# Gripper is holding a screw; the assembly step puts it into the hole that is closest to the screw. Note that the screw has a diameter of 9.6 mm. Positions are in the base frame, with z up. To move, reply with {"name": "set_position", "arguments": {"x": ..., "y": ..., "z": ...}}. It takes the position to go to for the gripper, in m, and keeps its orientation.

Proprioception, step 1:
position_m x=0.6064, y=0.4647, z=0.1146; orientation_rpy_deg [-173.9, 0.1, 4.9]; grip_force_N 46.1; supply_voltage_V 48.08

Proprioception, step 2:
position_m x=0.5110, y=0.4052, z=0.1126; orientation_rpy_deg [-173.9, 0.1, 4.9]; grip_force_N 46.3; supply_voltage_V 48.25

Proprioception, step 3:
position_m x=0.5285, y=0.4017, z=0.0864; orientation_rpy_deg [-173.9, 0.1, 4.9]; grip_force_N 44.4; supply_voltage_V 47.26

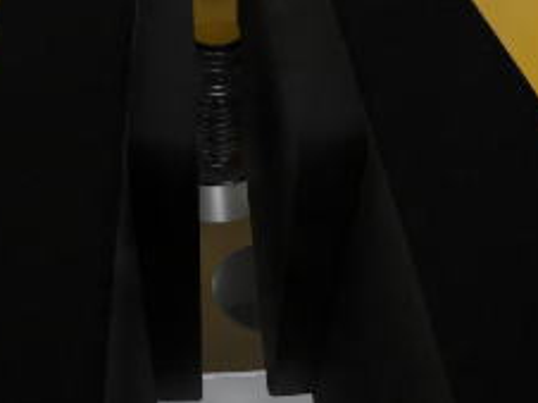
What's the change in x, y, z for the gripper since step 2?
x=0.0175, y=-0.0035, z=-0.0262
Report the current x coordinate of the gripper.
0.5285
